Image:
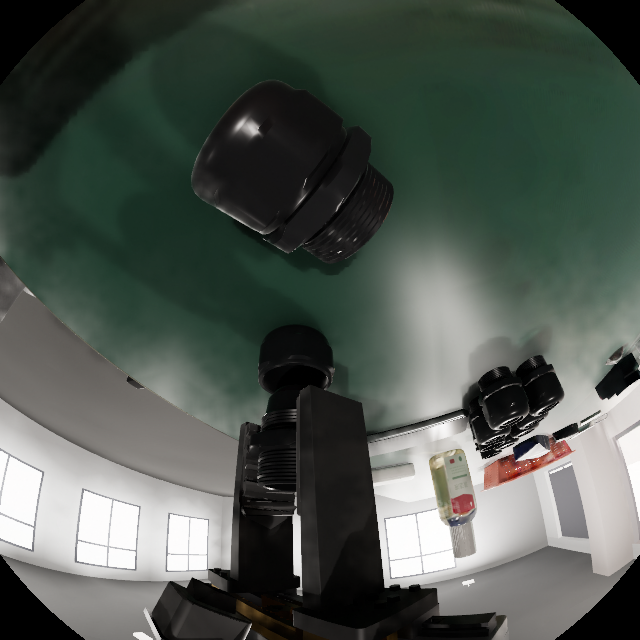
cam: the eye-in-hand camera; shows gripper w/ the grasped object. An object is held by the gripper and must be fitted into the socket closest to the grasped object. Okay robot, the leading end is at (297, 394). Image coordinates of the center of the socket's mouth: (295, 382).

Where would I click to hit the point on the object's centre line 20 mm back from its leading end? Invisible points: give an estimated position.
(296, 432)
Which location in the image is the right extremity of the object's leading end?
(320, 394)
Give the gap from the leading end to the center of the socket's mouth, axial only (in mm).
8.3
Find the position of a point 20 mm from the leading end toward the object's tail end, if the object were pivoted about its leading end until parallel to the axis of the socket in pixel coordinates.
(297, 432)
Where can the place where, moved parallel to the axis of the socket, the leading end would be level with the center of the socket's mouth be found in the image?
(297, 379)
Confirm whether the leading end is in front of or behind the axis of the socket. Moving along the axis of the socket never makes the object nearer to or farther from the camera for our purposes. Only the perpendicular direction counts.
In front
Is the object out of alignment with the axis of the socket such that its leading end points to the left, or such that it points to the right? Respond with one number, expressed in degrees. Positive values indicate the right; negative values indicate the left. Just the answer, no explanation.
1
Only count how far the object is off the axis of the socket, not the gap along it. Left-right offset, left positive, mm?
-0.9 mm
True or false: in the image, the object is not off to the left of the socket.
True
